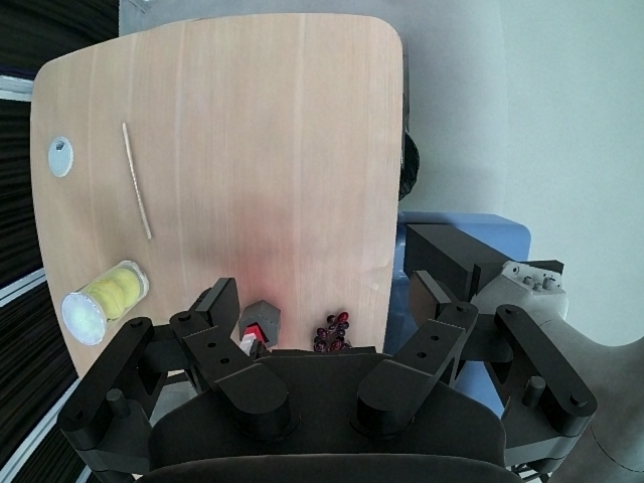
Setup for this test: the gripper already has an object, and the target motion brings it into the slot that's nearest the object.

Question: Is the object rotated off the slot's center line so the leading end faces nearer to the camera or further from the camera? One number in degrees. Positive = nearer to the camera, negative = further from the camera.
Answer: -3.1

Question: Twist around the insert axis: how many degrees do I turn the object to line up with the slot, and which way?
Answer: 8.1°, counterclockwise

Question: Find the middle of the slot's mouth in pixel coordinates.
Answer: x=258, y=333

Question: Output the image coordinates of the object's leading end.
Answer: x=256, y=337

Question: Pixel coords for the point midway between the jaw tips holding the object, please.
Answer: x=252, y=349

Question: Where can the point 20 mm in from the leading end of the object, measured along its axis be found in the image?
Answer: x=253, y=344

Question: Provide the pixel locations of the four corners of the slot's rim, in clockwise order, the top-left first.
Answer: x=246, y=325, x=256, y=321, x=269, y=341, x=259, y=345

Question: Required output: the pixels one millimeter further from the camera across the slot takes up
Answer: 0.5

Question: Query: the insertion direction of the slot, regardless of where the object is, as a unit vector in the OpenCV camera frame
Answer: [-0.02, -0.26, 0.96]

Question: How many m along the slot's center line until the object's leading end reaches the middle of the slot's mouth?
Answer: Hard to tell at this size: about 0.008 to 0.056 m. A closer look would settle it.

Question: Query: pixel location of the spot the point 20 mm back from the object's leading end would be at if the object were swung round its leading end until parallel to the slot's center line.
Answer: x=254, y=345

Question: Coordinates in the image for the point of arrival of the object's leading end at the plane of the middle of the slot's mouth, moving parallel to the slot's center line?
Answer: x=258, y=332
